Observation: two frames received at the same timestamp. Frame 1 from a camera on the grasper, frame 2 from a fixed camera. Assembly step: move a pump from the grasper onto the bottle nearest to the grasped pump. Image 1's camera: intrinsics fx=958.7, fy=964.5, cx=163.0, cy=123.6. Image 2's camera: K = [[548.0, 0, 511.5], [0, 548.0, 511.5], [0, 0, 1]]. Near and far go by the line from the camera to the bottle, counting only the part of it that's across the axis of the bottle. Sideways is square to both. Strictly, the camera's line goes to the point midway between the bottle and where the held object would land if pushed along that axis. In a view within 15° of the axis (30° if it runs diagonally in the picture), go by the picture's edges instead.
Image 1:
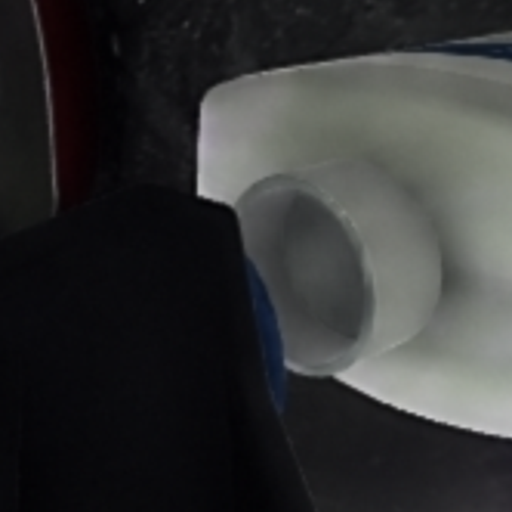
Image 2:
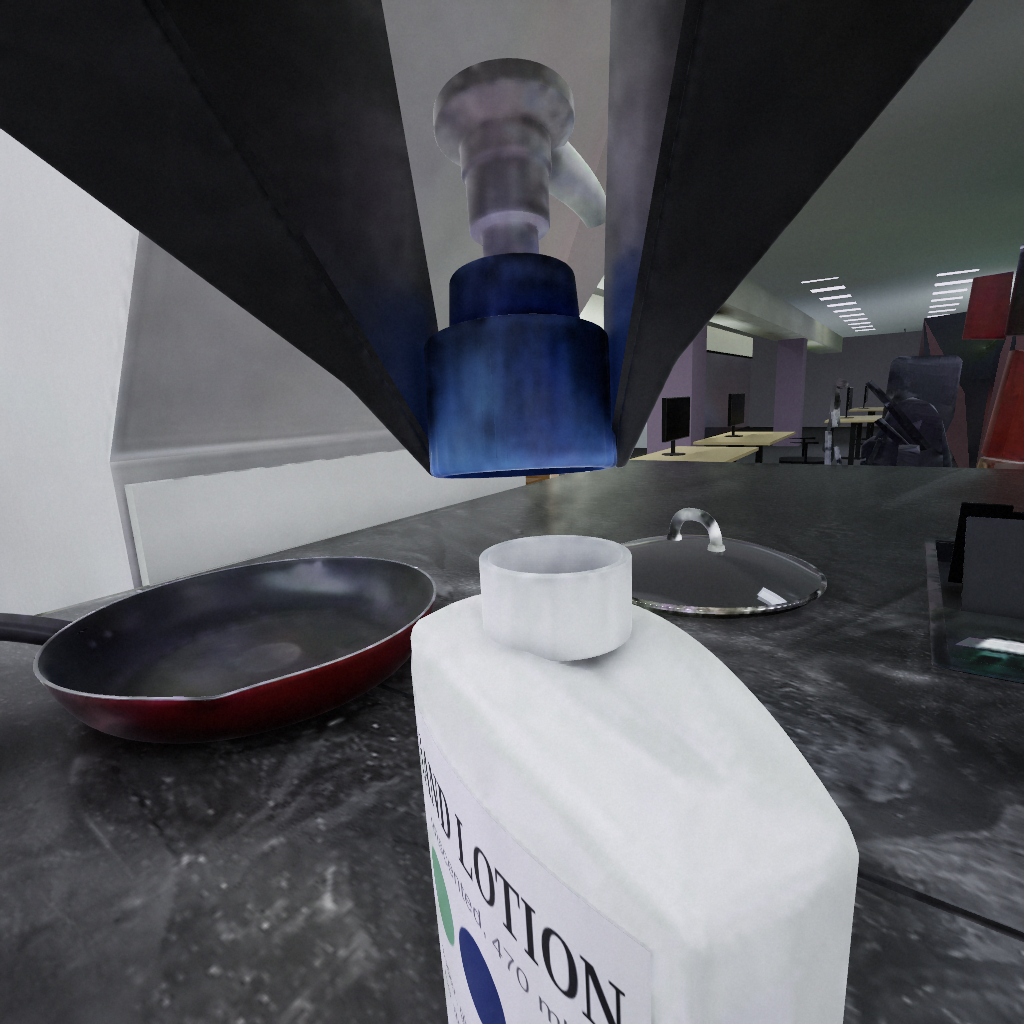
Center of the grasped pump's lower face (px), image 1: [210, 347]
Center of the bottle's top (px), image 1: [292, 276]
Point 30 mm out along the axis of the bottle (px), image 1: [107, 343]
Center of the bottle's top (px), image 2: [554, 552]
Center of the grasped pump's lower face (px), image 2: [524, 473]
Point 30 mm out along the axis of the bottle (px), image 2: [548, 375]
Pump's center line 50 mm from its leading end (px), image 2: [507, 165]
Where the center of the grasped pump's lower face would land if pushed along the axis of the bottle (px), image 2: [527, 557]
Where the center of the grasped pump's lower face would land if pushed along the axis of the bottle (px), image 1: [291, 315]
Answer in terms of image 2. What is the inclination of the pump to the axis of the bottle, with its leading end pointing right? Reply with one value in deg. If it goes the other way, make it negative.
1
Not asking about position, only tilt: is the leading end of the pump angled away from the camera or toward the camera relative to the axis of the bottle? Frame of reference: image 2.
Toward
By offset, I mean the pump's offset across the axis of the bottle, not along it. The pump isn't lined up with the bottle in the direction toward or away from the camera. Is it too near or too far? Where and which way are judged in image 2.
Too near
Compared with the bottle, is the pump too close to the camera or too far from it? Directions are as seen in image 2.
Too close
